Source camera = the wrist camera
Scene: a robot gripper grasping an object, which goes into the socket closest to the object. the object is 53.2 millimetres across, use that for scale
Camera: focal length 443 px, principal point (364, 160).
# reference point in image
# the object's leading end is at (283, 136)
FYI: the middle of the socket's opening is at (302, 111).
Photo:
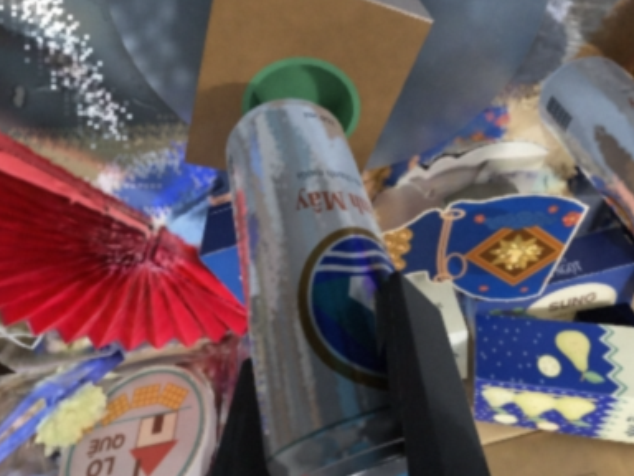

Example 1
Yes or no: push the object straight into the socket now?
No. Swing the object's back end 10 deg to the left and 10 deg nearer to the camera, pivoting on its leading end. Shift the object 9 mm to the right and 8 mm further from the camera. Then slide it straight in.

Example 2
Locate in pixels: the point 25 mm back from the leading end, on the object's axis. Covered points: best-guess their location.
(294, 177)

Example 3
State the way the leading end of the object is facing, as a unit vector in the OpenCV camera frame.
[-0.29, -0.73, 0.62]

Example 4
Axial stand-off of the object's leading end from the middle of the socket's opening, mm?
34 mm

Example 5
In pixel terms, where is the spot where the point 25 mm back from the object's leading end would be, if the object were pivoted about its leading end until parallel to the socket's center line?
(283, 170)

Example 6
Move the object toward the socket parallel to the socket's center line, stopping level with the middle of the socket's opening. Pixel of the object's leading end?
(284, 98)
